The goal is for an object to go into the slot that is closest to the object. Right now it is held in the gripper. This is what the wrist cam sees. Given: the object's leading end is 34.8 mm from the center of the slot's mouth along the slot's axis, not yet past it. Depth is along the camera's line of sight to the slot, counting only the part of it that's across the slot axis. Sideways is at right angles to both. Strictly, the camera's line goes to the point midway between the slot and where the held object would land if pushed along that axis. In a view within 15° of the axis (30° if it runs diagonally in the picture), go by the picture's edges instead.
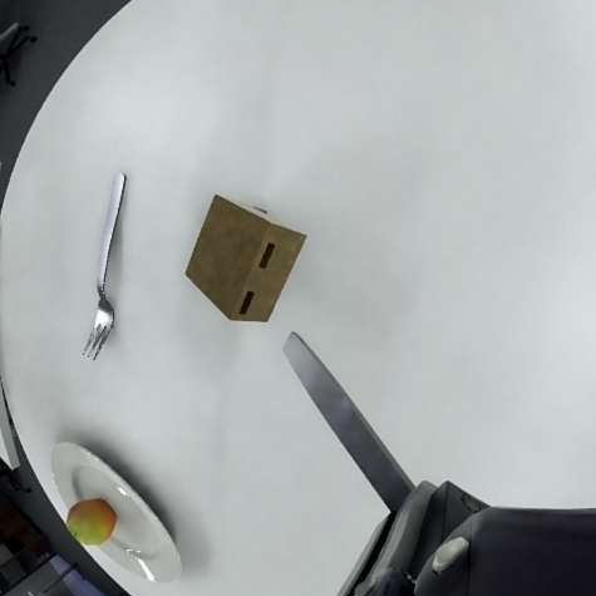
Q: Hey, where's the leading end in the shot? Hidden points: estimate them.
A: (289, 340)

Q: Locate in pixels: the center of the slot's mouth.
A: (246, 303)

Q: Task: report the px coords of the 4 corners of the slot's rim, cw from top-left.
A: (247, 291), (255, 291), (245, 314), (238, 314)

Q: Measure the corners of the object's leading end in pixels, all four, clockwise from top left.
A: (291, 330), (297, 332), (287, 350), (281, 349)

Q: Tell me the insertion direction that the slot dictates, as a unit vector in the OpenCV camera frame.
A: [-0.62, -0.50, 0.60]

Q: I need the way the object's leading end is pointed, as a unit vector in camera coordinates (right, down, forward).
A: [-0.34, -0.43, 0.84]

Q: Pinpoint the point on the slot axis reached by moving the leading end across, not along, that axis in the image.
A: (289, 340)

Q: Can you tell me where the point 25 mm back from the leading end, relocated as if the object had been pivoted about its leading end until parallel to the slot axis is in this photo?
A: (327, 374)

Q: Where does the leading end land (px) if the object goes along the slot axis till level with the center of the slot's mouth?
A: (246, 303)

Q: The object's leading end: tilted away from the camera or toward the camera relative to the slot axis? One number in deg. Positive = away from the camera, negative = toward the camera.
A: +20

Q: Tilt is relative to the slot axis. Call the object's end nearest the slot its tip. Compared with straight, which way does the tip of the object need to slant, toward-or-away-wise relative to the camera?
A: Toward the camera
